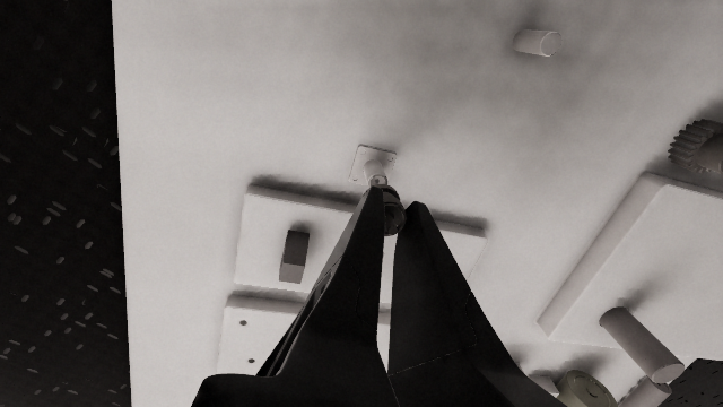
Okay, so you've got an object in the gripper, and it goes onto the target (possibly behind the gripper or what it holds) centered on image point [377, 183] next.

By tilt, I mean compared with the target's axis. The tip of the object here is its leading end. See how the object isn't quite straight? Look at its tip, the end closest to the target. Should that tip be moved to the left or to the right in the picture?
Right

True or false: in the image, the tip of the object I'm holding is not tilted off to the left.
False

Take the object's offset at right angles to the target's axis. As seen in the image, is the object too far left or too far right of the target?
Too far left

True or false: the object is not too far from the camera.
False

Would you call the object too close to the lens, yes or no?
No
